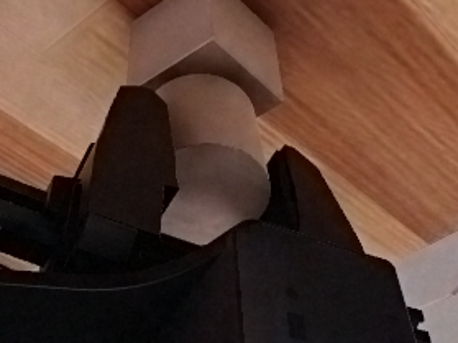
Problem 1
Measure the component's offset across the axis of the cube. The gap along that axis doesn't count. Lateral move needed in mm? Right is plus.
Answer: 2.1 mm
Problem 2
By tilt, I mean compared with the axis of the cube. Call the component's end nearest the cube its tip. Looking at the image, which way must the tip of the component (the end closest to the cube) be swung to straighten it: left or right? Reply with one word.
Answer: right
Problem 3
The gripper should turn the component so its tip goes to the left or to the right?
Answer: So the tip goes to the right.
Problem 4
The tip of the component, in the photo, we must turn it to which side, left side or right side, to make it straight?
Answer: right
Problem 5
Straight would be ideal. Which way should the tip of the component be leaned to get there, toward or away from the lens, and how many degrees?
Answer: Toward the lens, 14°
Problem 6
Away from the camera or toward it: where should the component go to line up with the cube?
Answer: Toward it
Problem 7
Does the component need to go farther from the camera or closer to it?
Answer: Closer to the camera, by 1.7 mm.
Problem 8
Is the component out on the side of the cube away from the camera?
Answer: Yes
